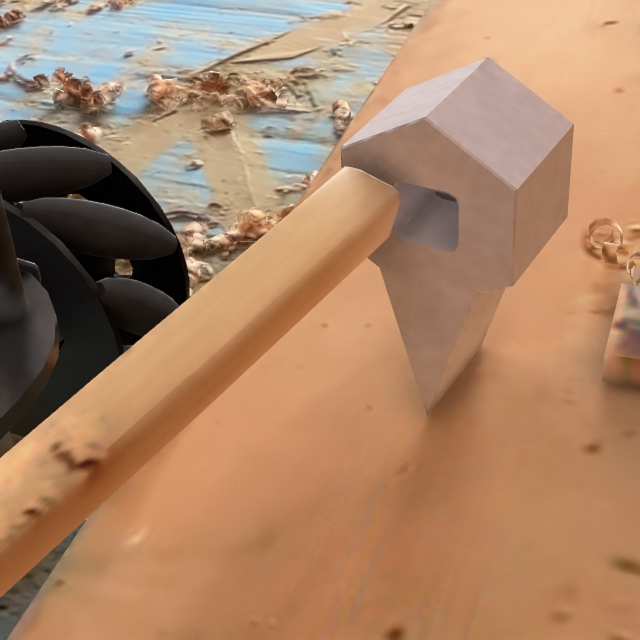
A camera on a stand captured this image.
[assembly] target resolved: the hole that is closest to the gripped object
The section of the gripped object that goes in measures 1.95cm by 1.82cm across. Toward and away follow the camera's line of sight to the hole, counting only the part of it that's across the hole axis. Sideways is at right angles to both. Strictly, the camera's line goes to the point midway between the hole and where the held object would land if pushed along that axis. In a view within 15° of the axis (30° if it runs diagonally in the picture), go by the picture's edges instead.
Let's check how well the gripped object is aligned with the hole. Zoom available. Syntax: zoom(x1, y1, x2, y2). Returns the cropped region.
zoom(230, 90, 490, 350)
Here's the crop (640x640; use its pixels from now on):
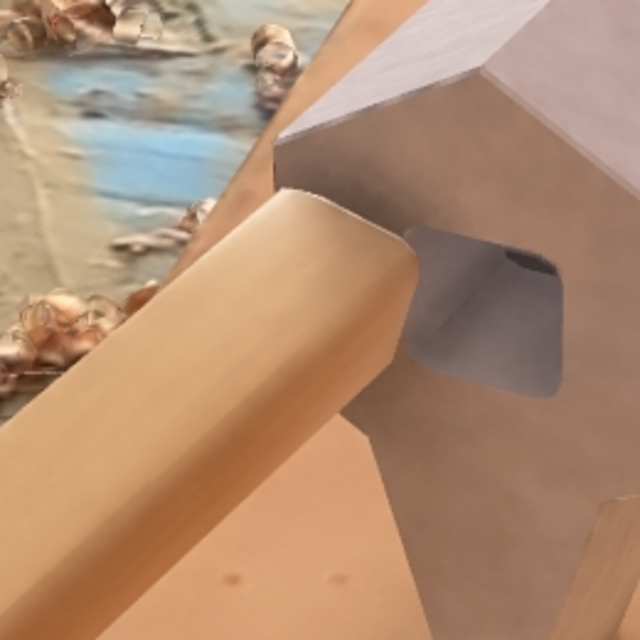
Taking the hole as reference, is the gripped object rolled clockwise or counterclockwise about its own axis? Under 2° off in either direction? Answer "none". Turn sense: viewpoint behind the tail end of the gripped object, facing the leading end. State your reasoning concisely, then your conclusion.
Across its leading end, its midline runs from (277, 235) to (411, 305)
Matched to the hole, that would run from (275, 254) to (414, 286)
So it's rolled about 16° clockwise
So: Clockwise
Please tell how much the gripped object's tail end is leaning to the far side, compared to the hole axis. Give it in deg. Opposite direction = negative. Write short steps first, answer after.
If it were straight, the gripped object would be seen about 42° from end-on
It's seen about 38° from end-on
Its tail end leans 42 - 38 = 4° to the near side, so its leading end points to the far side
So: -4
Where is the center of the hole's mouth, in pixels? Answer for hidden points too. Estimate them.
(480, 312)
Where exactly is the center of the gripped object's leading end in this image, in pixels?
(344, 270)
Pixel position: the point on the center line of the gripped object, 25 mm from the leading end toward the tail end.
(239, 364)
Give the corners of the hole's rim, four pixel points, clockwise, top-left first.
(399, 219), (563, 260), (562, 405), (402, 362)
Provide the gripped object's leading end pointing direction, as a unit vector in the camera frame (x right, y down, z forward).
[0.49, -0.48, 0.73]
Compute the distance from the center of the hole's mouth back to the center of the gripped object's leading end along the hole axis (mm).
5.6 mm
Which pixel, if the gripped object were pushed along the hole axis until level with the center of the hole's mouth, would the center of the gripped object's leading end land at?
(367, 247)
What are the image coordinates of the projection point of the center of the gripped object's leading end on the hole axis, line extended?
(458, 336)
